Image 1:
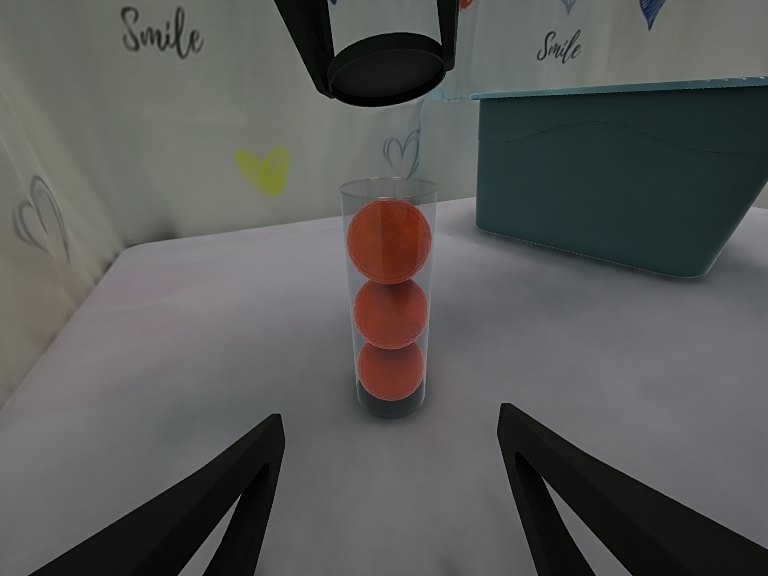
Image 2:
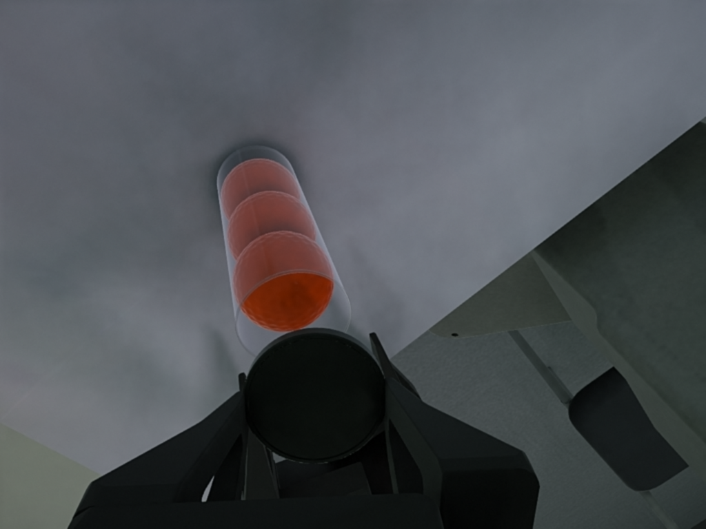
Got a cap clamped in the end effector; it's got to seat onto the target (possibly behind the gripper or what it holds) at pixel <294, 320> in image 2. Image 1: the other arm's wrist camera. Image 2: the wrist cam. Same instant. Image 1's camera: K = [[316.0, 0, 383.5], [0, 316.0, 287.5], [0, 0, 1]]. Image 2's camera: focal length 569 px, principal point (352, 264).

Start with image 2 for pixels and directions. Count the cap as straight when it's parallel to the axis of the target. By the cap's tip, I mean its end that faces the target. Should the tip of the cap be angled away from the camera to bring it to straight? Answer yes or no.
no
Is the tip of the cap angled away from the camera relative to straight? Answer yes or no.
yes
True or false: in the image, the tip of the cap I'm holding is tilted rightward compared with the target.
True
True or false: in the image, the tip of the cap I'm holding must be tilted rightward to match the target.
False
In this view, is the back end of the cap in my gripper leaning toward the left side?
Yes
